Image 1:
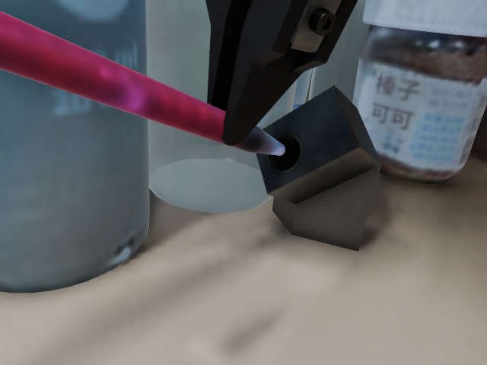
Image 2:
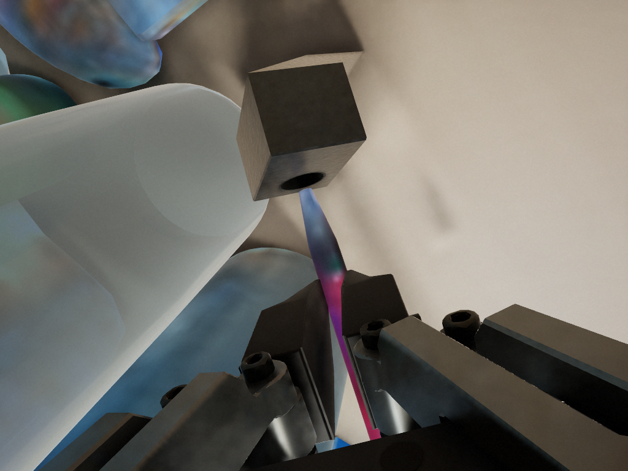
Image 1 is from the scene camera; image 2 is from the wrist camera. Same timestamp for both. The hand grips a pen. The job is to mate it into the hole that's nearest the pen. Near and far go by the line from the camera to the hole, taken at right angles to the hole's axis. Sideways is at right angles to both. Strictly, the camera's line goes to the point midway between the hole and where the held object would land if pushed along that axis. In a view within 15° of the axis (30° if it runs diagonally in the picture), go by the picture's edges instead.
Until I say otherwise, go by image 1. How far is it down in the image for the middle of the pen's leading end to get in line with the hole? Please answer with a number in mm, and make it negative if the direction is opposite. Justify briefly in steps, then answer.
Leading end at [280, 150], hole at [284, 152]
Gap along the axis ≈ 3.2 mm
Pushed straight in, it lands at [284, 152]
Its miss has a component of 0.8 px up in the image
Scale that way ≈ 2.59 px/mm
Offset = 0.8 / 2.59 = 0.3 mm
So: 0.3

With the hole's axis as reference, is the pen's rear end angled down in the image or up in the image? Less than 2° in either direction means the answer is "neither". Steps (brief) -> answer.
Leading end at [280, 150]
50 mm back along its center line: [182, 111]
If it were straight, that would be at [186, 100]
The difference has a component of 12.1 px down in the image
At about 3.61 px/mm, that's 12.1 / 3.61 = 3.4 mm
Its rear end leans asin(3.4 / 50) = 4° that way, so its leading end points up in the image
So: down
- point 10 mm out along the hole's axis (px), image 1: [270, 145]
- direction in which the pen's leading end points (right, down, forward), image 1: [0.62, 0.15, 0.77]
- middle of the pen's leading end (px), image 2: [305, 190]
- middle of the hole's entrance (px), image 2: [302, 181]
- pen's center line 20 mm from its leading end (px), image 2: [324, 249]
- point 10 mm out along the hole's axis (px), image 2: [310, 210]
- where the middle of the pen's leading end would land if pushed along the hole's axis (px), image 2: [302, 181]
